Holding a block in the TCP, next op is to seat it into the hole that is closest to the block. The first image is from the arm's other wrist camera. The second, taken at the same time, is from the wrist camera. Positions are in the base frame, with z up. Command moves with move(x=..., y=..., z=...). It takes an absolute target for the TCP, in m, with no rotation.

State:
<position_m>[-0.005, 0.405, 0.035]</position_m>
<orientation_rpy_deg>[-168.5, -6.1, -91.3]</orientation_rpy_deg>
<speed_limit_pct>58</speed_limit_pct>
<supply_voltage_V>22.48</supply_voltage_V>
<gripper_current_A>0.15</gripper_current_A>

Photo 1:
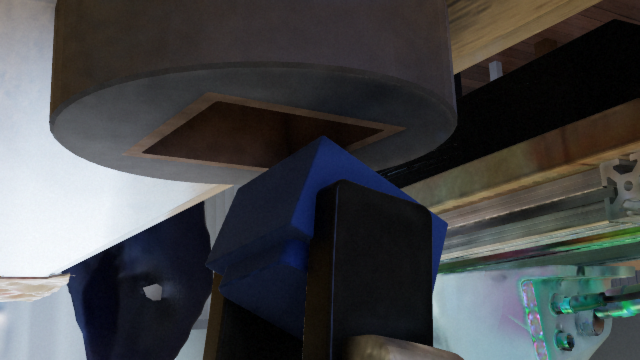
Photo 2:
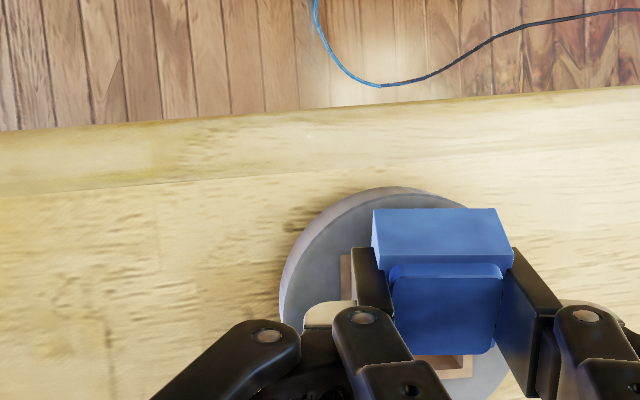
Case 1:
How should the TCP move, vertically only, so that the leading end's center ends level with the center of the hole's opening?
move(x=-0.005, y=0.405, z=0.025)
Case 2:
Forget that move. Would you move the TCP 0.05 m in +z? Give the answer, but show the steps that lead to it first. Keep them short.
Now at [-0.005, 0.405, 0.035]
Move by [0.000, 0.000, 0.050]
x: -0.005 + 0.000 = -0.005
y: 0.405 + 0.000 = 0.405
z: 0.035 + 0.050 = 0.085
Answer: move(x=-0.005, y=0.405, z=0.085)
